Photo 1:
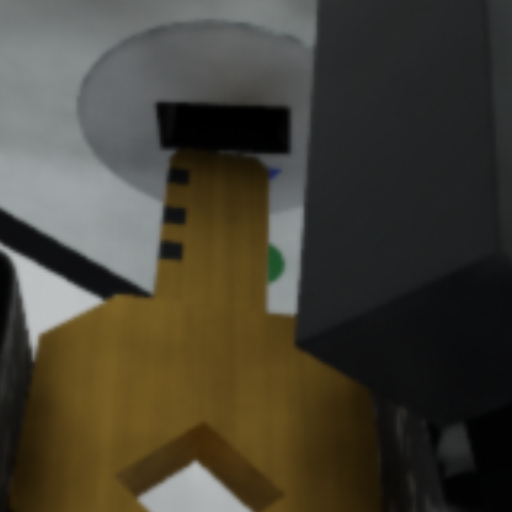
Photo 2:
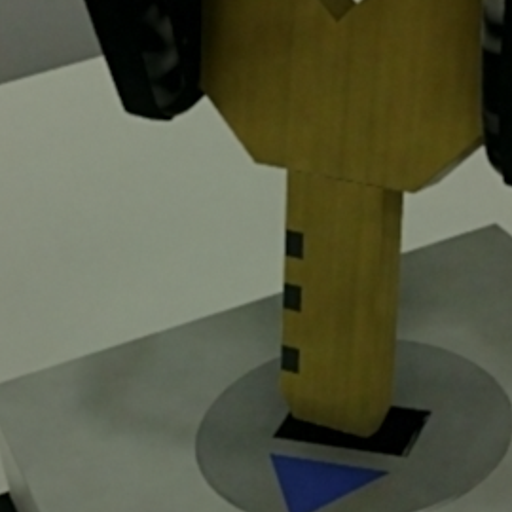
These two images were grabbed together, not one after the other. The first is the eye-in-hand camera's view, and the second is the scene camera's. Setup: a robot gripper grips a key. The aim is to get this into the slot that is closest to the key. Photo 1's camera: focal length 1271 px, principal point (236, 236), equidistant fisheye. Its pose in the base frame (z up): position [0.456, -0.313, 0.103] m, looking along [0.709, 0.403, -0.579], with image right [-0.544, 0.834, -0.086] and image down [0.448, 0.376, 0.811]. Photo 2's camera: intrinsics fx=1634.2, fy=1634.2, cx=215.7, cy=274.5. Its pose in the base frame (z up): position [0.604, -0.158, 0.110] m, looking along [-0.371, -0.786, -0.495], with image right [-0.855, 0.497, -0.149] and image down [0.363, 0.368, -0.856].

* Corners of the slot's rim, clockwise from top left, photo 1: (162, 106), (283, 111), (283, 150), (167, 145)

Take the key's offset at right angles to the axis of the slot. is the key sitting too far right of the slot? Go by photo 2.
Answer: no

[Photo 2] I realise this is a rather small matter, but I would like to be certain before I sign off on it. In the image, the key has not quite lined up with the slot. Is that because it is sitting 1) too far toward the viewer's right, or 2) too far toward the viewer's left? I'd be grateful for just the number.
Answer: 2
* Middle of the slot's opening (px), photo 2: (352, 424)

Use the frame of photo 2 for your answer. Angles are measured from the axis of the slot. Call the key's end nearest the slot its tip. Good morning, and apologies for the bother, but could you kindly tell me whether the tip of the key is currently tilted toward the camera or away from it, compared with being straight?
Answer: Toward
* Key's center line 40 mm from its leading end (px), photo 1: (198, 465)
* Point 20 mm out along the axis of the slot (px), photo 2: (327, 239)
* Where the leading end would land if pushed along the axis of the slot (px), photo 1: (220, 145)
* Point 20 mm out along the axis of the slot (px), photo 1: (203, 295)

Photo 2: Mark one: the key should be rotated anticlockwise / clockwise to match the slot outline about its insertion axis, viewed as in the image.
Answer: anticlockwise

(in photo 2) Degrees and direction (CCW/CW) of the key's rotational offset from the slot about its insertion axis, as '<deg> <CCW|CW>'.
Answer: 9 CW

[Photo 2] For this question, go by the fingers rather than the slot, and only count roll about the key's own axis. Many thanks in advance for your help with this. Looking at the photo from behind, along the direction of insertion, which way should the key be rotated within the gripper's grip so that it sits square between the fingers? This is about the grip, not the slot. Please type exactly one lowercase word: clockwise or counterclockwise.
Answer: counterclockwise

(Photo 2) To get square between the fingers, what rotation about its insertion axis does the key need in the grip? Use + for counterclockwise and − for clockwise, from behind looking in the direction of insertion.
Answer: 6°

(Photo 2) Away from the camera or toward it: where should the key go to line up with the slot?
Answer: Away from it

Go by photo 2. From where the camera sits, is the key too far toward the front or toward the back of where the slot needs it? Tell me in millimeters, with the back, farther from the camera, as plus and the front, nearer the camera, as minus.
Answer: -2 mm
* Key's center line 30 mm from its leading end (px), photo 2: (348, 105)
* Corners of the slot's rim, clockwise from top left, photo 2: (305, 398), (423, 414), (402, 452), (281, 434)
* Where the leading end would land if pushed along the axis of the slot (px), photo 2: (336, 440)
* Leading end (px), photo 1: (218, 159)
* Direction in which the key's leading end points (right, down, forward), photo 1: [0.03, -0.64, 0.76]
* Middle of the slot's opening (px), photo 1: (224, 128)
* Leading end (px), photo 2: (334, 425)
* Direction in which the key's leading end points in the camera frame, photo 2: [-0.02, 0.95, 0.32]
